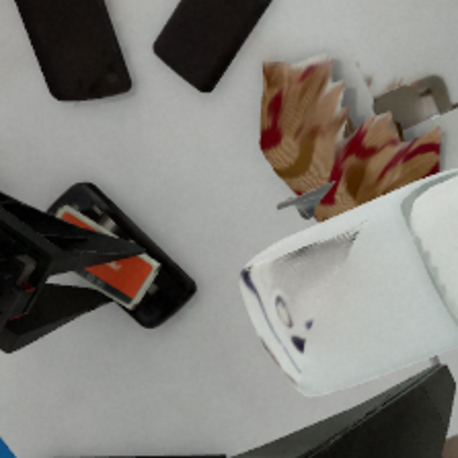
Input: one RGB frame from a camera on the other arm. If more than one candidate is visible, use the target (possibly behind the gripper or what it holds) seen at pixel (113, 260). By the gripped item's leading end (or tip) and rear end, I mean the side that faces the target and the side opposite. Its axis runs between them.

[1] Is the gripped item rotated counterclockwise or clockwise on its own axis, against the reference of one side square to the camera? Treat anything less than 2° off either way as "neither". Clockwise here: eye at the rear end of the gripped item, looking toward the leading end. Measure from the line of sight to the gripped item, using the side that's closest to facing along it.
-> Counterclockwise

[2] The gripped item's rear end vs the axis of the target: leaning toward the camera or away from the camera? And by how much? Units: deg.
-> Toward, 3°

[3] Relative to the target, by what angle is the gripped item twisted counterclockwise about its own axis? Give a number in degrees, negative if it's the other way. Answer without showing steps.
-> 10

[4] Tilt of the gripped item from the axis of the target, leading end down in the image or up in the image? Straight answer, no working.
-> Up

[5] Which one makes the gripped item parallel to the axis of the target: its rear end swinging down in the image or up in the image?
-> Up

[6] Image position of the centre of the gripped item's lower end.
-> [100, 257]

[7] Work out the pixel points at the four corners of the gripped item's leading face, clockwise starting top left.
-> [64, 202], [162, 265], [134, 308], [37, 250]

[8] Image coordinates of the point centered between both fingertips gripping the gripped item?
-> [116, 266]

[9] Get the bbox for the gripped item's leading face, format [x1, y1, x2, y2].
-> [37, 202, 162, 308]

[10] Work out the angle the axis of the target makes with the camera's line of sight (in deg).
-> 48°

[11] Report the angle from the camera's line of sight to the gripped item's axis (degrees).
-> 45°

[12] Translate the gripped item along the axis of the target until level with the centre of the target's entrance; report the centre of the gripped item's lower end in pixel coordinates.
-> [108, 255]

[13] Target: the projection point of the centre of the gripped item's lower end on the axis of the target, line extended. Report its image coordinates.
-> [106, 262]
